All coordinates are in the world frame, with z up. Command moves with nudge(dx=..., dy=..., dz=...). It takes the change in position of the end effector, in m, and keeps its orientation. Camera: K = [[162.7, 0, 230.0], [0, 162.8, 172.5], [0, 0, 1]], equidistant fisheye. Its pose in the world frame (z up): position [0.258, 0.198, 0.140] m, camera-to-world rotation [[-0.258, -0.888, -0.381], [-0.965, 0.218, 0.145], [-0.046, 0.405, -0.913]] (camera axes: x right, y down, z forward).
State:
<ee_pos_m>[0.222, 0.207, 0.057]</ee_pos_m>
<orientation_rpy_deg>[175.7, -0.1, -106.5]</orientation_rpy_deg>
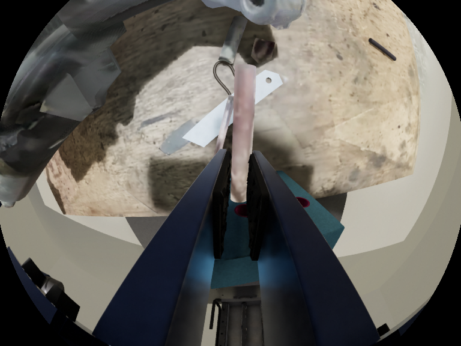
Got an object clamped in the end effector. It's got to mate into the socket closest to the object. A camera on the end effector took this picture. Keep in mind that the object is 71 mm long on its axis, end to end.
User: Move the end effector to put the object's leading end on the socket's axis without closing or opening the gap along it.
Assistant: nudge(dx=-0.001, dy=-0.004, dz=0.004)

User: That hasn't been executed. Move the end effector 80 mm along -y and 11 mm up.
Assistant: nudge(dx=0.000, dy=-0.080, dz=0.011)

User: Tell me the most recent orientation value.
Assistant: [175.7, -0.1, -106.5]
